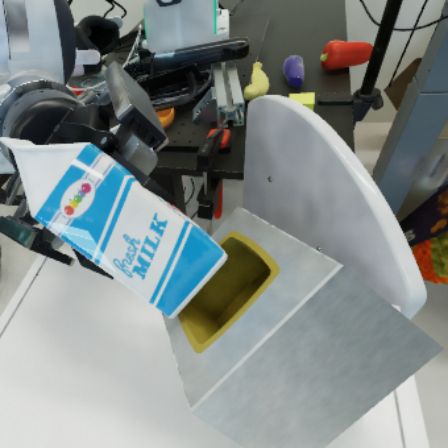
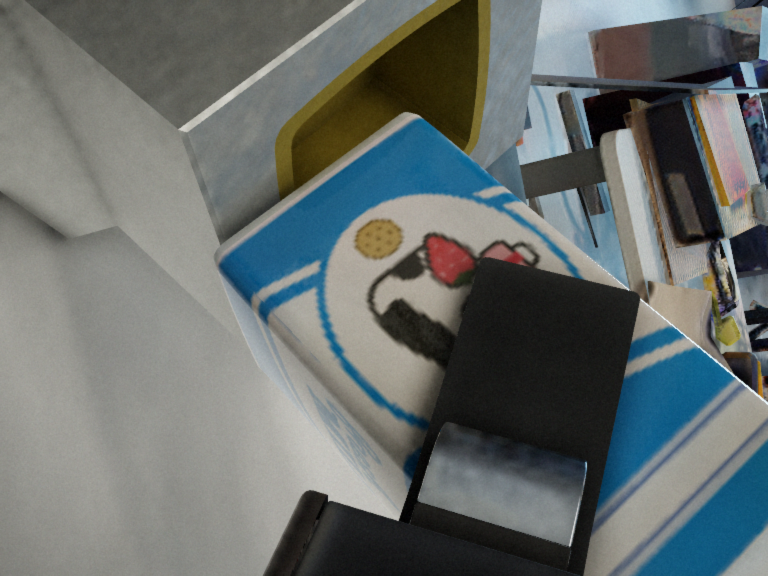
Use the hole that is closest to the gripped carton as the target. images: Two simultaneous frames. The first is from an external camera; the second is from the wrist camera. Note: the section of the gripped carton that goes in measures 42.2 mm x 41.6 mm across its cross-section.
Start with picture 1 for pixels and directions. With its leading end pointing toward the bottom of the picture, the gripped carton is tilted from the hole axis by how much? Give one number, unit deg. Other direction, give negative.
0.6
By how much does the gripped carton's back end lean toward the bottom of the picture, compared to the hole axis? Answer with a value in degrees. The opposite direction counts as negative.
-0.6
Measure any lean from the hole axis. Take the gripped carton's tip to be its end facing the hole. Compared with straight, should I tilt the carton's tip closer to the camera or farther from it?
Farther from the camera.
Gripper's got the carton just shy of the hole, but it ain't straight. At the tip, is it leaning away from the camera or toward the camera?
Toward
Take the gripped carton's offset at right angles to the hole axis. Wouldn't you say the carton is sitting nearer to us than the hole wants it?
No
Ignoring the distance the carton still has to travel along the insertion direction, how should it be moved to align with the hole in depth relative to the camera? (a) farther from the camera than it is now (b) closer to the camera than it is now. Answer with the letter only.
b
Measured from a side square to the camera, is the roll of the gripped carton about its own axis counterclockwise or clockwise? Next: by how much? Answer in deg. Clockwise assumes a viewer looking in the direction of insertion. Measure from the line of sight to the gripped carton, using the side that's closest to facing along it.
Clockwise, 9.6°
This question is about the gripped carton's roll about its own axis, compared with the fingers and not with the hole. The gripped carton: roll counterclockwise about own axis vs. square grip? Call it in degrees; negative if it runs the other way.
-0.8
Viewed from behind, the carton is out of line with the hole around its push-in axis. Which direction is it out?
Counterclockwise
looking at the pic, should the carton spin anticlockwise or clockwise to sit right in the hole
clockwise
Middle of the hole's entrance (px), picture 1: (217,284)
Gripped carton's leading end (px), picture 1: (191,273)
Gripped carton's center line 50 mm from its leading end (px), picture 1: (111,212)
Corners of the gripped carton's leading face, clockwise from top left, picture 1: (206,233), (231,257), (173,322), (161,285)
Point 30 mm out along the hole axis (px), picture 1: (163,244)
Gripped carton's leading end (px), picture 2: (325,240)
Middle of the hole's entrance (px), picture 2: (392,142)
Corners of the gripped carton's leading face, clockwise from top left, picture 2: (203,250), (408,100), (415,233), (253,361)
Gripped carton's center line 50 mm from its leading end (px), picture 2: (544,453)
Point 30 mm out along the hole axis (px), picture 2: (530,244)
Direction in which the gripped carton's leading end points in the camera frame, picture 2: [-0.66, -0.64, 0.40]
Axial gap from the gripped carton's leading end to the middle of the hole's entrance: 2 mm
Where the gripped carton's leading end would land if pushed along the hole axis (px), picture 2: (315,232)
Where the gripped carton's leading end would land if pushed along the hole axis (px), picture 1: (195,276)
